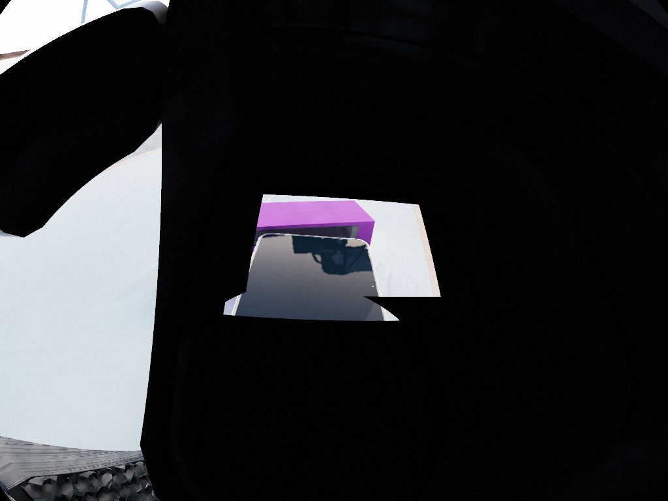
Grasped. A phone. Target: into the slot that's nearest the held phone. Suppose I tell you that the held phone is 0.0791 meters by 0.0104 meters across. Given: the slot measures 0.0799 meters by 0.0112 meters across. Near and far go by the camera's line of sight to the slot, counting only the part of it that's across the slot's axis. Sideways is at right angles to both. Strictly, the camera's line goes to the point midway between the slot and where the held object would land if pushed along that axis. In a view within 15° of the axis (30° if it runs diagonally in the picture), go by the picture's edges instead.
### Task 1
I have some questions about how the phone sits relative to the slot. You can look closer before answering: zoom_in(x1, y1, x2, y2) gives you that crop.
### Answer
zoom_in(220, 150, 410, 340)
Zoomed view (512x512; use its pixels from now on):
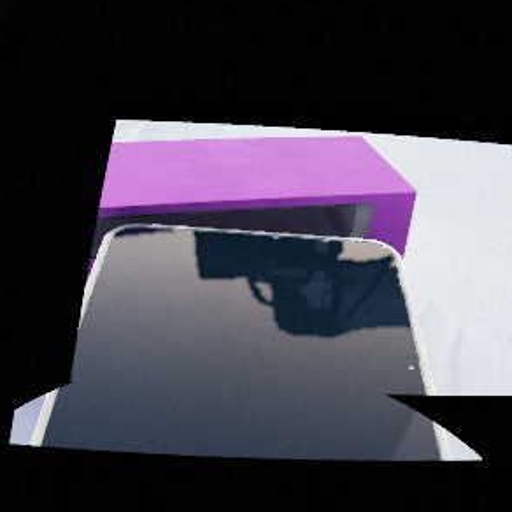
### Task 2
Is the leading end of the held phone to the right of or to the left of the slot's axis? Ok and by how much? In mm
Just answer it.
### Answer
right, 5.4 mm
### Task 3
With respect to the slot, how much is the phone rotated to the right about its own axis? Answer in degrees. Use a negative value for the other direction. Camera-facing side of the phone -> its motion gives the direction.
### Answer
-1
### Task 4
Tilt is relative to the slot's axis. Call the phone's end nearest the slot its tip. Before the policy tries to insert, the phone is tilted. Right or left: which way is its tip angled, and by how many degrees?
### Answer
Right, 16 degrees
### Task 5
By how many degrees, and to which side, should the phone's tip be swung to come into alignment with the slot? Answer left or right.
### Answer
16 degrees, left
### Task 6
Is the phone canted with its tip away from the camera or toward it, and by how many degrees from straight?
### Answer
Tip away from the camera, 7°
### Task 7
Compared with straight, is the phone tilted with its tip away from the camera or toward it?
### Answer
It's tilted with its tip away from the camera.
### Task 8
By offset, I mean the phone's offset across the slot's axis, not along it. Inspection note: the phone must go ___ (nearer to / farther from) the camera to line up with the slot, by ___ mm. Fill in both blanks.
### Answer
Nearer to, 2.4 mm
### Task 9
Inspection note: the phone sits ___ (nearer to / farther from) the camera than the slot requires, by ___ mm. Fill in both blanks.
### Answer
Farther from, 2.4 mm
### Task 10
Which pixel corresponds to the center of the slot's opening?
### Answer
(223, 230)
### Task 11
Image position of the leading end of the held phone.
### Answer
(253, 245)
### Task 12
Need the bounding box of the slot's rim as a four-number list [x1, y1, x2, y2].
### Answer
[80, 205, 357, 257]
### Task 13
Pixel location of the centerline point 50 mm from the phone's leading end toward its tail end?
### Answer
(246, 363)
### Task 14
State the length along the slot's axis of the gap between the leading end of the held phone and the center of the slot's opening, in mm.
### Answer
9.9 mm
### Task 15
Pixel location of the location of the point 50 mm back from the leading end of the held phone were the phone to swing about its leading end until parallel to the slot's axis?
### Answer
(314, 357)
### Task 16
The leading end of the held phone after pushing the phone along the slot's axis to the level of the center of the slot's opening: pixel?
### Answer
(243, 227)
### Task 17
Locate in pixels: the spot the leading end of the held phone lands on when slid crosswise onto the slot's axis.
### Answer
(231, 247)
